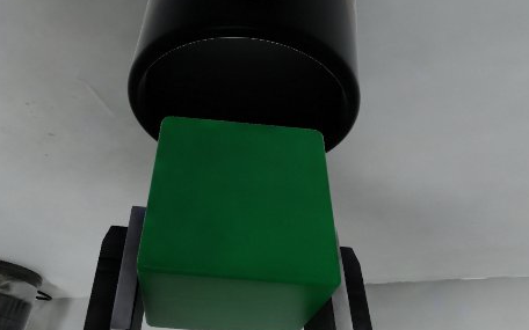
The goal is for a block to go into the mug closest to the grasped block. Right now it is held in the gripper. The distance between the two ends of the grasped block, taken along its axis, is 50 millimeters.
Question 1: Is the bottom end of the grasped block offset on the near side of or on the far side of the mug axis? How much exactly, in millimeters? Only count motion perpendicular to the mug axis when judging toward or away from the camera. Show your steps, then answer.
Leading end at [234, 167], mug at [239, 116]
Gap along the axis ≈ 22.8 mm
Pushed straight in, it lands at [239, 115]
Its miss has a component of 0.6 px to the near side
Scale that way ≈ 1.6 px/mm
Offset = 0.6 / 1.6 = 0.4 mm
=> Near side, 0.4 mm
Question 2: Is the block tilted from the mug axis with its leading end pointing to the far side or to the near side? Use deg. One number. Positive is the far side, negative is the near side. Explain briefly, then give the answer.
Leading end at [234, 167]
50 mm back along its center line: [229, 310]
If it were straight, that would be at [218, 314]
The difference has a component of 3.8 px to the near side
At about 0.74 px/mm, that's 3.8 / 0.74 = 5.1 mm
Its back end leans asin(5.1 / 50) = 6° that way, so its leading end points to the far side
=> 6
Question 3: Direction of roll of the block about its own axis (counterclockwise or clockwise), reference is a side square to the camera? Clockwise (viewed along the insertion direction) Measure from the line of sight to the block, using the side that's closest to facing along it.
Clockwise
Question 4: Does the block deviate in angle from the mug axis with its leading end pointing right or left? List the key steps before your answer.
Leading end at [234, 167]
50 mm back along its center line: [229, 310]
If it were straight, that would be at [218, 314]
The difference has a component of 10.5 px right
At about 3.49 px/mm, that's 10.5 / 3.49 = 3.0 mm
Its back end leans asin(3.0 / 50) = 3° that way, so its leading end points left
=> Left
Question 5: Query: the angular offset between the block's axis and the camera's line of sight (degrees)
54°
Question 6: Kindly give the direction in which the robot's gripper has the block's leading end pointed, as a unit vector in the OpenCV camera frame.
[0.06, -0.80, 0.60]
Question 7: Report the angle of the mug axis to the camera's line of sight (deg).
53°
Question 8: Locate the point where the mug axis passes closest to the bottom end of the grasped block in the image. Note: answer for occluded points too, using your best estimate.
[234, 168]
